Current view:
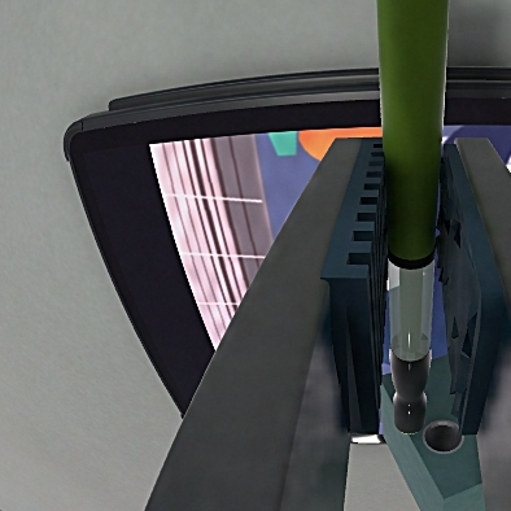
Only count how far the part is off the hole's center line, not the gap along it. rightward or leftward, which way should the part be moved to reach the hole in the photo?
rightward
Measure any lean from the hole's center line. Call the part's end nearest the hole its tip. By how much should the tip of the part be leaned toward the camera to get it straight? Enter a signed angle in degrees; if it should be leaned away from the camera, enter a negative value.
8°
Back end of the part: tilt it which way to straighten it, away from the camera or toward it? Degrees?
Away from the camera, 8°
